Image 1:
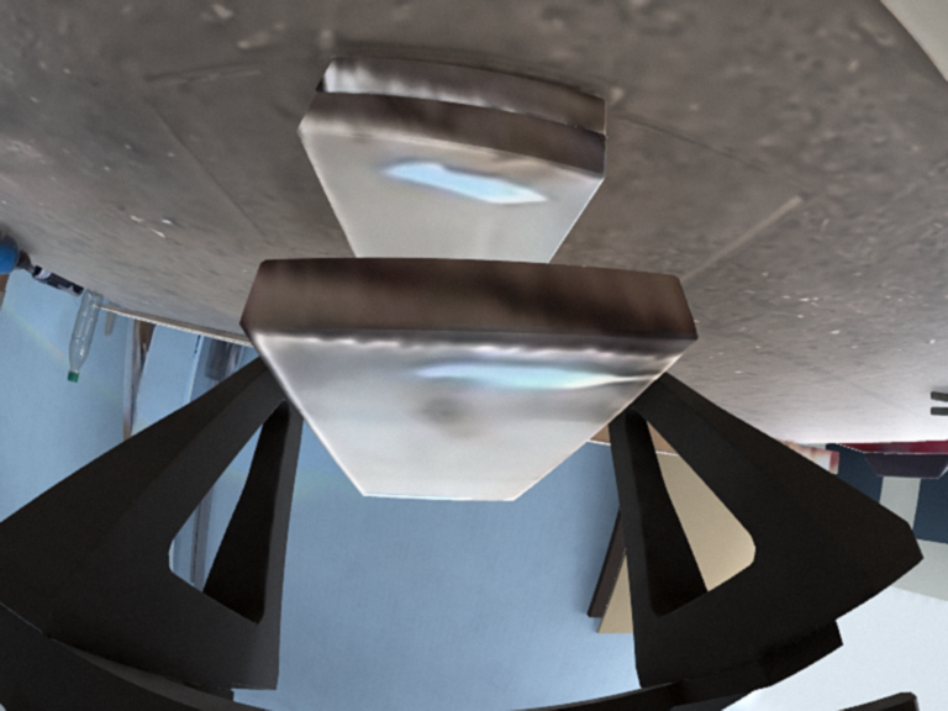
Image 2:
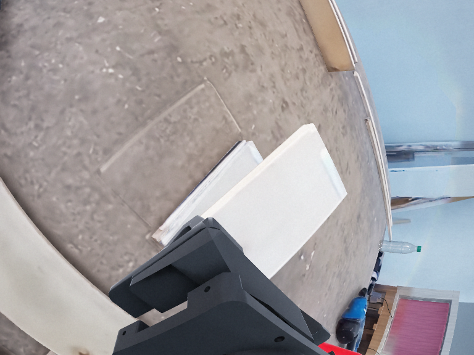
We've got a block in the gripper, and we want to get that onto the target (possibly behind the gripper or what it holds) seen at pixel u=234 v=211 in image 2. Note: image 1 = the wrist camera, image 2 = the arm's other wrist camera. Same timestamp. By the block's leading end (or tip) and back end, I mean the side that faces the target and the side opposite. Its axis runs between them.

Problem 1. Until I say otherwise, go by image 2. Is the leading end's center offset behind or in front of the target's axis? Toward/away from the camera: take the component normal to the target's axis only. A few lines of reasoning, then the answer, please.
Image 2: leading end at (263, 219), target at (234, 211)
Image 1: leading end at (448, 419), target at (440, 263)
Let g be the gap along the axis, d the offset away from image 2's camera, and s the offset downward in image 2
s ≈ 4.0 mm
In image 2 it looks 24.7 mm out along the axis: 0.69 g + 0.72 d - 0.01 s = 24.7
In image 1 it looks 13.8 mm across the axis (right is positive): -0.73 d - 0.68 s = 13.8
Solving: g = 59.5 mm, d = -22.6 mm
=> In front
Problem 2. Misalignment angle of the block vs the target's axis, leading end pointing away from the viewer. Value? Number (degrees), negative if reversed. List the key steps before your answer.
Leading end at (263, 219)
10 mm back along its center line: (270, 222)
If it were straight, that would be at (273, 220)
The difference has a component of 2.7 px toward the viewer
At about 0.76 px/mm, that's 2.7 / 0.76 = 3.6 mm
Its back end leans asin(3.6 / 10) = 21° that way, so its leading end points away from the viewer
=> 21
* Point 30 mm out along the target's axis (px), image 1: (423, 335)
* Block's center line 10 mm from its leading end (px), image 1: (447, 448)
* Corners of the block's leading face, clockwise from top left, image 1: (256, 245), (678, 275), (513, 473), (363, 468)
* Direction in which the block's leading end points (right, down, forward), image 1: [-0.01, -0.87, 0.49]
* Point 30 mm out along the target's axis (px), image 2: (255, 213)
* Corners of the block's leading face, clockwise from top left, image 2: (157, 252), (302, 124), (338, 190), (221, 308)
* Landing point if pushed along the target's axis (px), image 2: (217, 213)
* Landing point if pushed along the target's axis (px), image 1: (482, 254)
